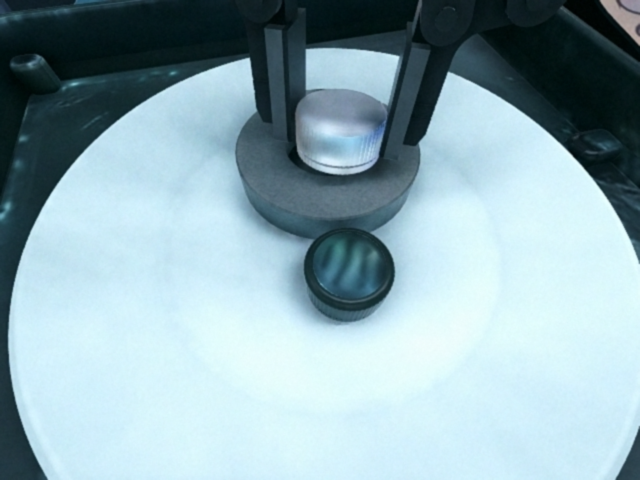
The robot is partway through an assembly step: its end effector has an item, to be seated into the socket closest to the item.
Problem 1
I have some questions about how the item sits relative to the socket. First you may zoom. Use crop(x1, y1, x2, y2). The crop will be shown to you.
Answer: crop(220, 70, 420, 270)
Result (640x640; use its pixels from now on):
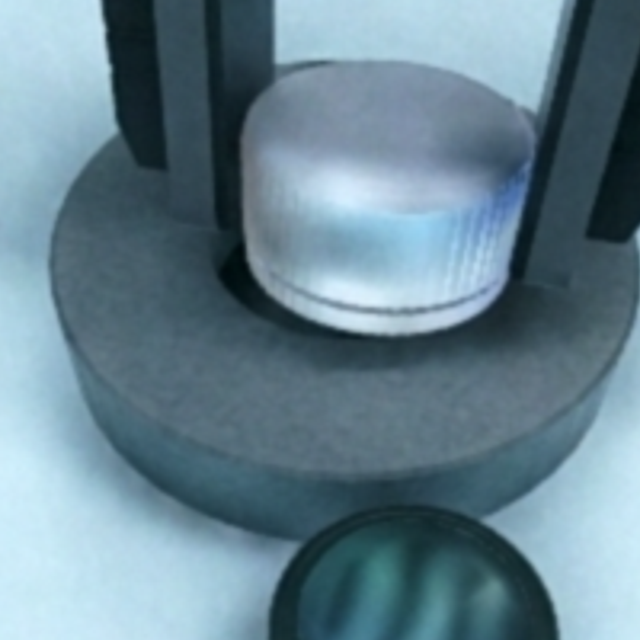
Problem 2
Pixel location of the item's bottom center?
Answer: [377, 254]
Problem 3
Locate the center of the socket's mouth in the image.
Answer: [345, 235]
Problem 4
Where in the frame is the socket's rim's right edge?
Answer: [483, 243]
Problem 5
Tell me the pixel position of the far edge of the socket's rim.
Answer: [352, 145]
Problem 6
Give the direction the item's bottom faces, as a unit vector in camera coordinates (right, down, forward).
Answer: [-0.05, 0.65, 0.76]
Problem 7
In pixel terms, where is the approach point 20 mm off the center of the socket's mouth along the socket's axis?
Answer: [351, 96]
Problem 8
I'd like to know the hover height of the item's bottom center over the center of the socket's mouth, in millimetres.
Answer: 3.0 mm
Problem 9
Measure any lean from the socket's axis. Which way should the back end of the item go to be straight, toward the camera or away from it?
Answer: Toward the camera, by 9.8°.
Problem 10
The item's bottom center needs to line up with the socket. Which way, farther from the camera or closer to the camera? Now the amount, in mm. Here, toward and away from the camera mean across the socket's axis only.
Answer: Farther, 6.4 mm
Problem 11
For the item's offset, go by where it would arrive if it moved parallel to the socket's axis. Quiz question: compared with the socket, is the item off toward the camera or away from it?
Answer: Toward it
